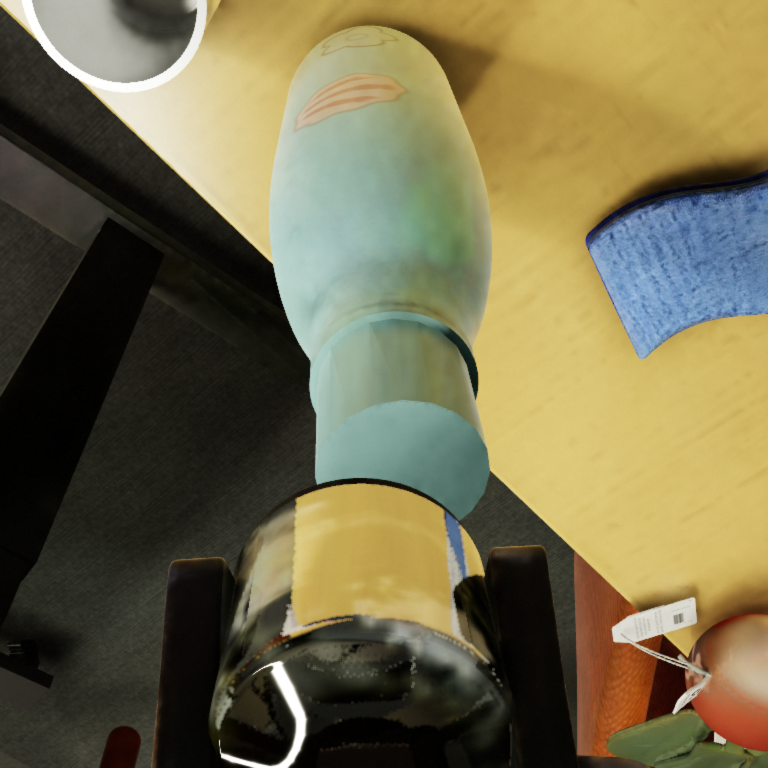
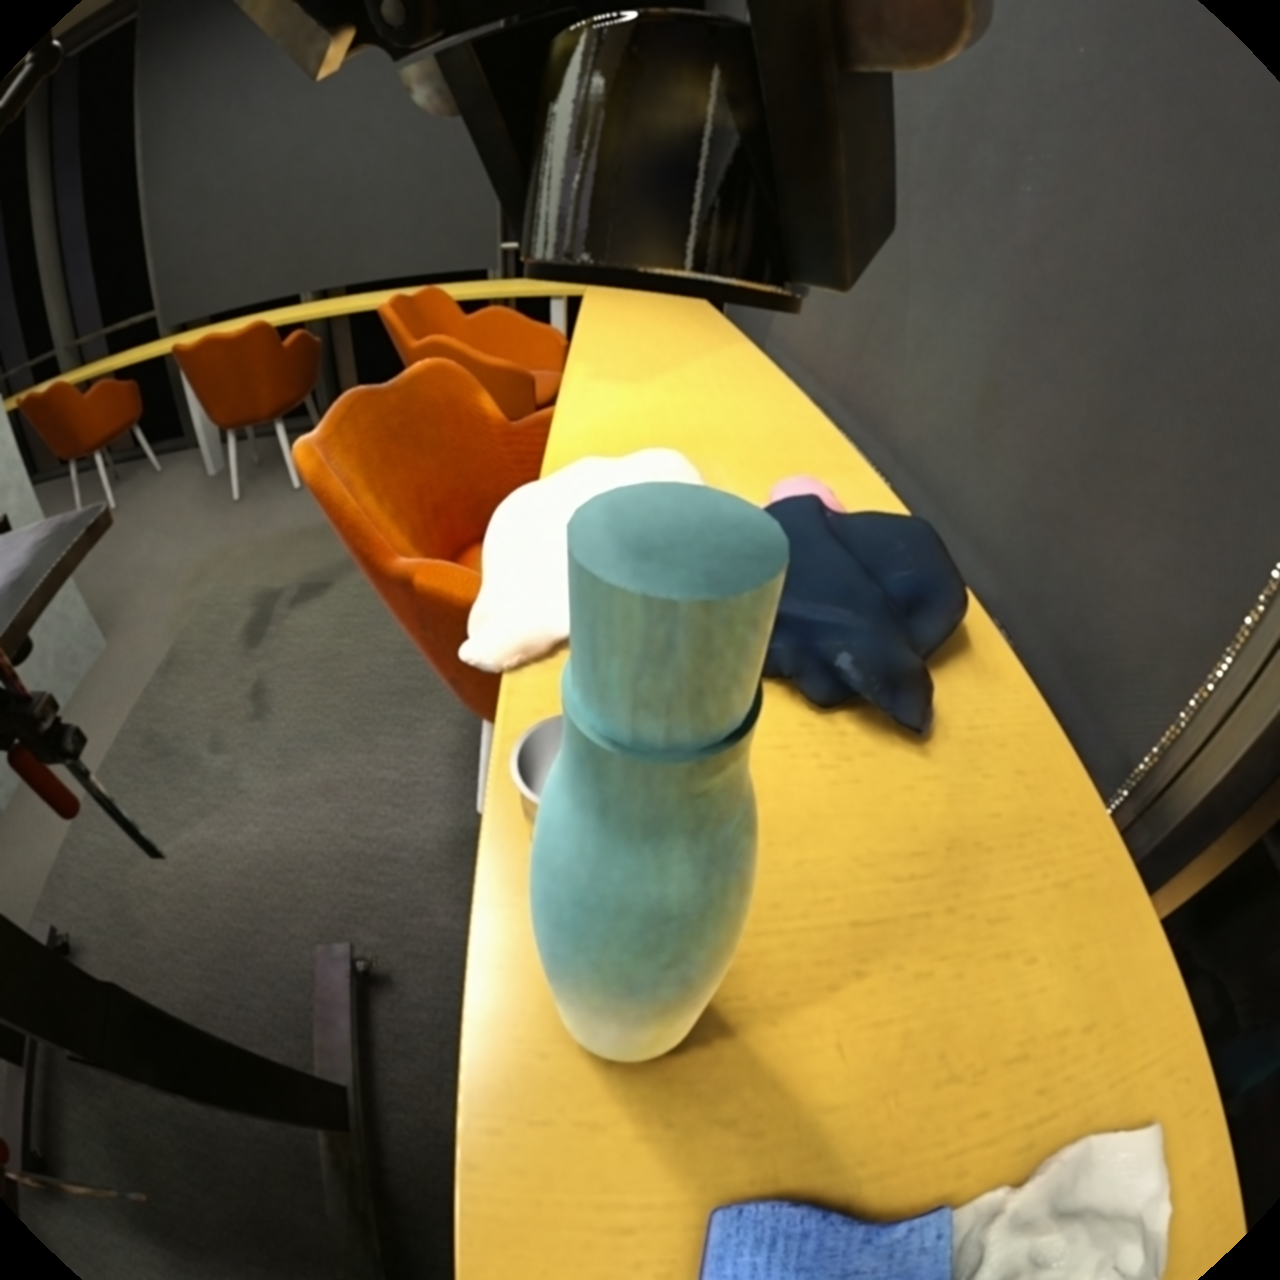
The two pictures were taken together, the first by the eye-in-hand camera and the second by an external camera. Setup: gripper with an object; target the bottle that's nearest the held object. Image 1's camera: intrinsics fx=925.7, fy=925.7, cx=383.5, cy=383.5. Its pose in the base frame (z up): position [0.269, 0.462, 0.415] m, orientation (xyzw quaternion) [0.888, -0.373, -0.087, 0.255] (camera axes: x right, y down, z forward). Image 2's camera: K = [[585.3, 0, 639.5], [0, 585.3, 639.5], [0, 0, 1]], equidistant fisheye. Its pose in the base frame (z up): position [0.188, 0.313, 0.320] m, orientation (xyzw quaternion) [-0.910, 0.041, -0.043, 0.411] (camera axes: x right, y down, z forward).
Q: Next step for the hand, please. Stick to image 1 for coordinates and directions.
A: Tilt the object's back end 6° further from the camera, pivoting on its leading end. Move the object 8.3 mm to the right and 4.7 mm further from the camera. Then push it straight on.
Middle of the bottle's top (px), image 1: (403, 474)
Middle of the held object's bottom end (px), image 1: (358, 580)
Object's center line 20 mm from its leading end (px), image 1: (363, 674)
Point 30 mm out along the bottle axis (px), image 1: (413, 590)
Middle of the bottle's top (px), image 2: (678, 529)
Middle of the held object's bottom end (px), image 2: (662, 291)
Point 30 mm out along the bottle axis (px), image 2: (697, 317)
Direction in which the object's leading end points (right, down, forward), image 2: [-0.13, 0.79, 0.60]
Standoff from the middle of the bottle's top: 32.0 mm
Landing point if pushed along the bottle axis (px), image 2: (650, 499)
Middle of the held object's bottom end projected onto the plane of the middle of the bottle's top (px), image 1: (356, 456)
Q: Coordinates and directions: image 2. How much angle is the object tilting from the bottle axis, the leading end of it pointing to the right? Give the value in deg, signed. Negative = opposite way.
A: -4
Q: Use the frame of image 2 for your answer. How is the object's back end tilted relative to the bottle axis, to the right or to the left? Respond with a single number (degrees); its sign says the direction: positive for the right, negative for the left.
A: 4
